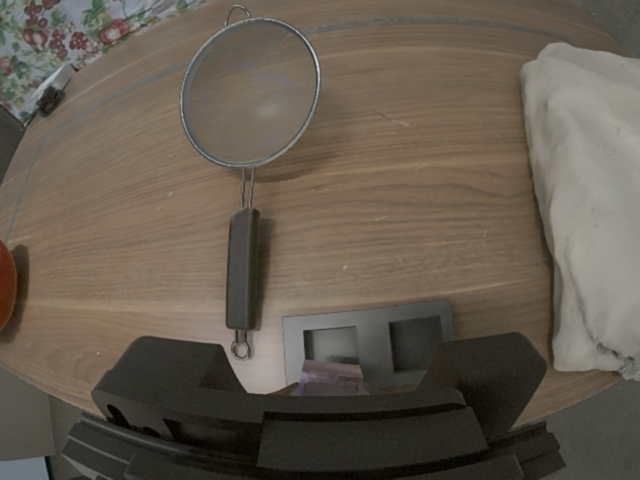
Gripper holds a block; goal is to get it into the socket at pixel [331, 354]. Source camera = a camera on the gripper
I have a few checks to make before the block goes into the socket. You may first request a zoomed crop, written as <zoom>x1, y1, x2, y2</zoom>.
<zoom>230, 290, 420, 480</zoom>
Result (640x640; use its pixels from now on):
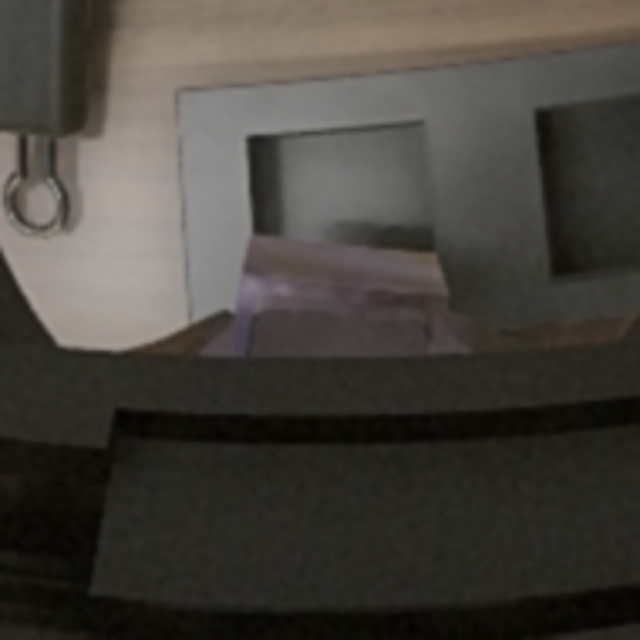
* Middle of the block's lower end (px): x=331, y=327
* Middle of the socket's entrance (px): x=340, y=217
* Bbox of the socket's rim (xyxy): [245, 120, 439, 310]
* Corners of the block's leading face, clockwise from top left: x=249, y=233, x=436, y=253, x=408, y=411, x=230, y=392
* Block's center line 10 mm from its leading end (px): x=331, y=351
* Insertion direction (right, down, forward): [0.15, 0.35, 0.93]
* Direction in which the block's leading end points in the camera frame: [0.02, 0.08, 1.00]
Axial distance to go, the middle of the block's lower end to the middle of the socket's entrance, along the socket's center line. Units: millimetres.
Can't tell exactly from nearly end-on: probably 0 to 16 mm. A side view would settle it.
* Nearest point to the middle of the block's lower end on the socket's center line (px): x=333, y=219
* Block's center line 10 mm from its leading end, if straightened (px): x=323, y=335
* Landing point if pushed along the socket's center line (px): x=338, y=318
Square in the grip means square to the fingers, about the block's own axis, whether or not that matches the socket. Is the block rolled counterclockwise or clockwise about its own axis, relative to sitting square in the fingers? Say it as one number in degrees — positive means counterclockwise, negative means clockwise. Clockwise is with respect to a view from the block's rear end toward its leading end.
-7
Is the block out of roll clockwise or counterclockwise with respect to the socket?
Clockwise
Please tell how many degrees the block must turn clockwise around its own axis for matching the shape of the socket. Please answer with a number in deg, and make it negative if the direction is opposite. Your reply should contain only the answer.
-13
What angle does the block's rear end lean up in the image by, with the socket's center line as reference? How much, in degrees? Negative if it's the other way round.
-16
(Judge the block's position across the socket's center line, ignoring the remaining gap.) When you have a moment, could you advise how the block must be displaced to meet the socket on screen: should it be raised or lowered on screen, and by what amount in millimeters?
Raised, 19 mm
